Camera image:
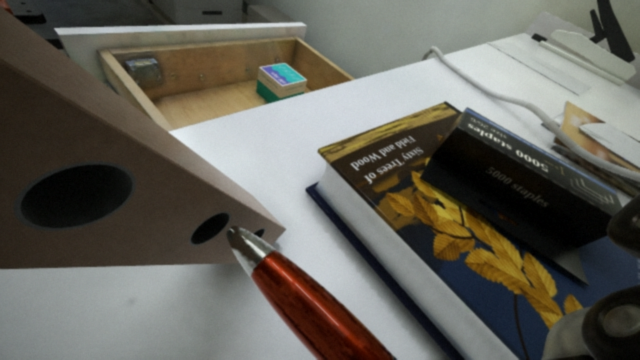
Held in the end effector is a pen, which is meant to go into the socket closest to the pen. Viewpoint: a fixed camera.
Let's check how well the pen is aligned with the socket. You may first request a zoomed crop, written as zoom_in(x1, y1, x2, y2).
zoom_in(140, 130, 370, 360)
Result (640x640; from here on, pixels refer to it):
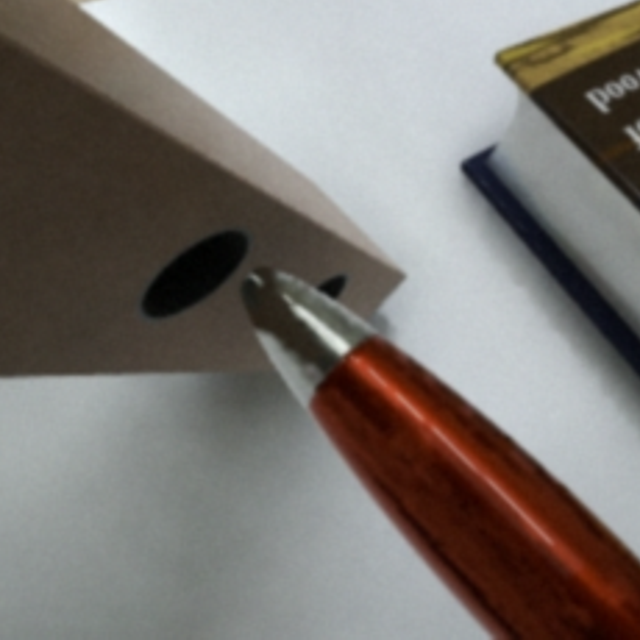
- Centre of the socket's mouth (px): (198, 274)
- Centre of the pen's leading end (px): (253, 279)
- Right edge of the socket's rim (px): (246, 235)
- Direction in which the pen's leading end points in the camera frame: [-0.76, -0.56, 0.34]
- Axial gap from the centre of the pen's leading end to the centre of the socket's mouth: 5 mm
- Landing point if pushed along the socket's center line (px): (224, 247)
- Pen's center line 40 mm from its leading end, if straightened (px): (523, 577)
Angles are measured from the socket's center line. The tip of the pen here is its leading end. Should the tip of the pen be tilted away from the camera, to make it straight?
No
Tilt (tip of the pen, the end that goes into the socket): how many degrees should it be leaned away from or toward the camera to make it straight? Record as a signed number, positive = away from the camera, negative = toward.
-5°
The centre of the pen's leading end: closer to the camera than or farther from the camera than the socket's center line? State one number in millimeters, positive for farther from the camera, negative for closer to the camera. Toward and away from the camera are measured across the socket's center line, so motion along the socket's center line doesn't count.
-1
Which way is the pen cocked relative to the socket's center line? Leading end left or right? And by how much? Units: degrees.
Left, 2°
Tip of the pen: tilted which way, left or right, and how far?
2° to the left
